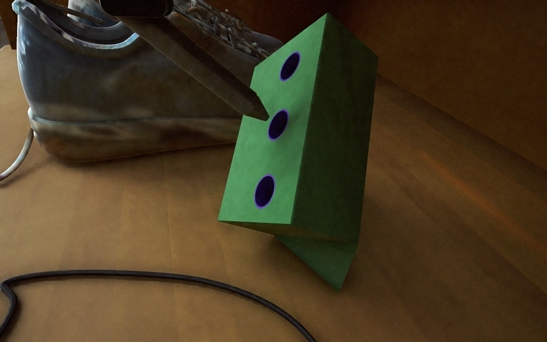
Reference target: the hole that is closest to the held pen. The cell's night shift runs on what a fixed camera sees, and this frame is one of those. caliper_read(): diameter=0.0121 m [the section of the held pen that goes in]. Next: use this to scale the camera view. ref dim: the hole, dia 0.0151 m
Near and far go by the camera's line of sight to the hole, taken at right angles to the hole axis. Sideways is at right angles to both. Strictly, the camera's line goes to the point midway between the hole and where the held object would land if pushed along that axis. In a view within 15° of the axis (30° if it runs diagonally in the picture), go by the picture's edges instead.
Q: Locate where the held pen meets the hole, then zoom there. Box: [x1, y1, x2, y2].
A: [150, 40, 300, 190]
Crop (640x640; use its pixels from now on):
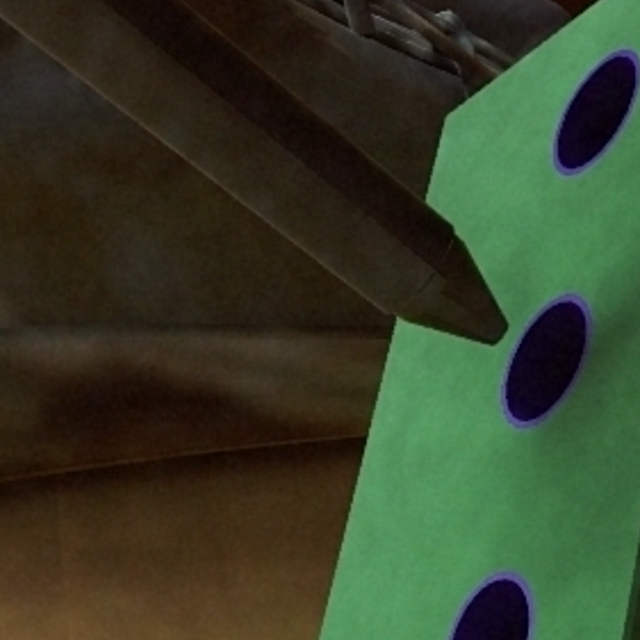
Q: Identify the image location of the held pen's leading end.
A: [502, 337]
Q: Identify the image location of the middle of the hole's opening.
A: [544, 361]
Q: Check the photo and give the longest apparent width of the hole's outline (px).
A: 130 px
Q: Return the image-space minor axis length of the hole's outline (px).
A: 63 px
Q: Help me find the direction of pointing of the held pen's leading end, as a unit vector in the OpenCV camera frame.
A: [0.74, 0.52, 0.43]
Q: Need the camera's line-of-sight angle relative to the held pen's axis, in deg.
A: 72°
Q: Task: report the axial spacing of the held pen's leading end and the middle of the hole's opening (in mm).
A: 6.5 mm
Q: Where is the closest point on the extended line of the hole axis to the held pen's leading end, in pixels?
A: [500, 338]
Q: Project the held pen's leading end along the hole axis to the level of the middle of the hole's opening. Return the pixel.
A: [546, 359]
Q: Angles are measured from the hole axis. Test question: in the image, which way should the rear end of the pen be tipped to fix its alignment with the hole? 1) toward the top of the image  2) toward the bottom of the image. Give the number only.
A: 2
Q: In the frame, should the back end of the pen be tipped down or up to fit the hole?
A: down
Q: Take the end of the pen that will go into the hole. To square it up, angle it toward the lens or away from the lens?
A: Away from the lens
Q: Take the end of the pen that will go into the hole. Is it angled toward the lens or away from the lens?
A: Toward the lens
